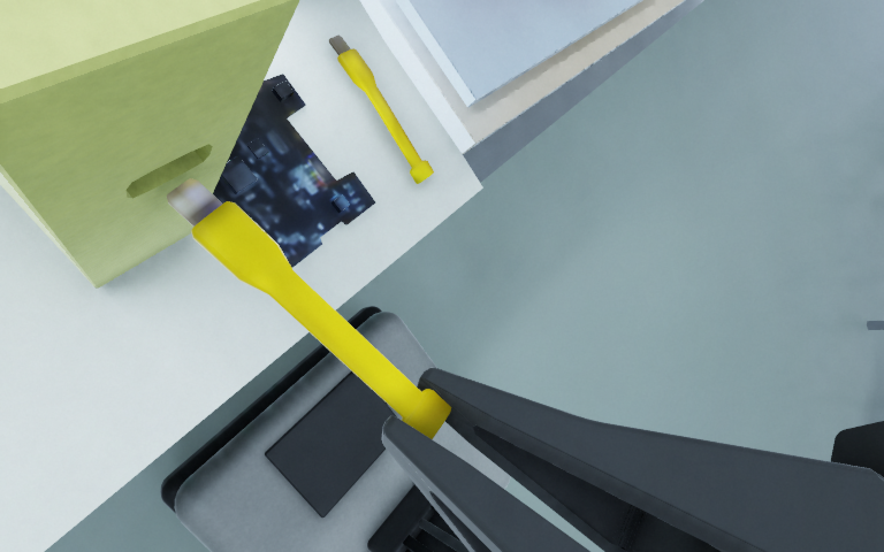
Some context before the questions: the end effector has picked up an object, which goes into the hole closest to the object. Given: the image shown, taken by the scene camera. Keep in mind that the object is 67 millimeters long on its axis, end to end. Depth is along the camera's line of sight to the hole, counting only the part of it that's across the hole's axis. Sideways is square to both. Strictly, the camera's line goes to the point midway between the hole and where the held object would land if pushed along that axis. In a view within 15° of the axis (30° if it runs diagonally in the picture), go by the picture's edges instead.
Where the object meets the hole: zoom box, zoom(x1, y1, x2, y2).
zoom(50, 50, 360, 360)
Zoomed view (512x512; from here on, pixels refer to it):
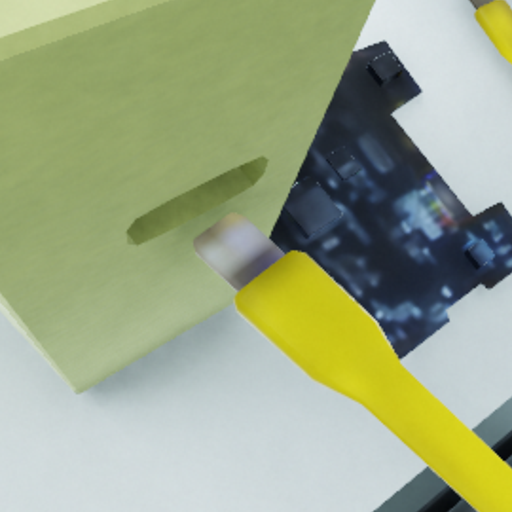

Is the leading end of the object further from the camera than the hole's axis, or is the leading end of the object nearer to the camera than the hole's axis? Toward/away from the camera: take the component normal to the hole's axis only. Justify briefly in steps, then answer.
Leading end at (213, 227), hole at (199, 200)
Gap along the axis ≈ 2.1 mm
Pushed straight in, it lands at (199, 210)
Its miss has a component of 8.2 px further from the camera
Scale that way ≈ 2.44 px/mm
Offset = 8.2 / 2.44 = 3.4 mm
Final answer: Further

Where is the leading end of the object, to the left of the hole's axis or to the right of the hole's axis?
Left

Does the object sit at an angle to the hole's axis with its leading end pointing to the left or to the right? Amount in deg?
Left, 8°

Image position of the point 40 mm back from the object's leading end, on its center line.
(483, 479)

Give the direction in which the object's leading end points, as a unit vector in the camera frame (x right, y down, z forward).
[-0.68, -0.70, -0.21]

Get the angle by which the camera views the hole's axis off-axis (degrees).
77°

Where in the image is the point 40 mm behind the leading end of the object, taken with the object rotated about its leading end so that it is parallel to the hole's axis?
(442, 510)
